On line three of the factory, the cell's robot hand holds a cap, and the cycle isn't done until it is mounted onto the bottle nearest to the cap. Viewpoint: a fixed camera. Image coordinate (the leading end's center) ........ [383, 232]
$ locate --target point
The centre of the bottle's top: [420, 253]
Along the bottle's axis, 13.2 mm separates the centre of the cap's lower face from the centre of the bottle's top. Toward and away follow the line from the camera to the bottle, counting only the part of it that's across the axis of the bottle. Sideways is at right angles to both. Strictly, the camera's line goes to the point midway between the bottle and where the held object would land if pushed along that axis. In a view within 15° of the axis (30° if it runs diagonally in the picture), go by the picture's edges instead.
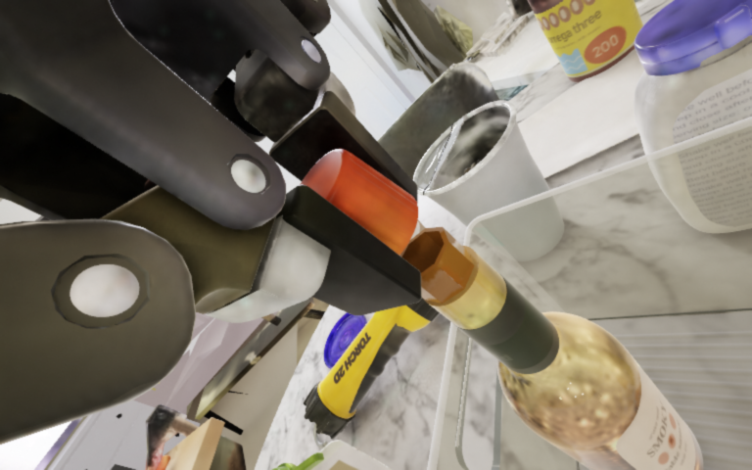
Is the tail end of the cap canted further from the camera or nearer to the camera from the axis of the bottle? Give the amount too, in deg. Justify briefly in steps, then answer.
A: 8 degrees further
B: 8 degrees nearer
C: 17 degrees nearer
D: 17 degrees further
Leading end at [383, 232]
20 mm back along its center line: [320, 188]
If it were straight, that would be at [322, 181]
The difference has a component of 2.3 px nearer to the camera
At about 0.79 px/mm, that's 2.3 / 0.79 = 2.9 mm
Its tail end leans asin(2.9 / 20) = 8° that way, so its leading end points further from the camera
=> B
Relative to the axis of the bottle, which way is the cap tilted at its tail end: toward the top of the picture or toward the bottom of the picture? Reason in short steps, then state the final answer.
Leading end at [383, 232]
20 mm back along its center line: [320, 188]
If it were straight, that would be at [322, 181]
The difference has a component of 6.4 px toward the bottom of the picture
At about 4.48 px/mm, that's 6.4 / 4.48 = 1.4 mm
Its tail end leans asin(1.4 / 20) = 4° that way, so its leading end points toward the top of the picture
=> Down
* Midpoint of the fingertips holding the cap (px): [389, 249]
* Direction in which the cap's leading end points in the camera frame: [0.70, 0.48, 0.53]
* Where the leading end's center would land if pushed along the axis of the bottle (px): [416, 260]
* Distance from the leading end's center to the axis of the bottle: 2.4 mm
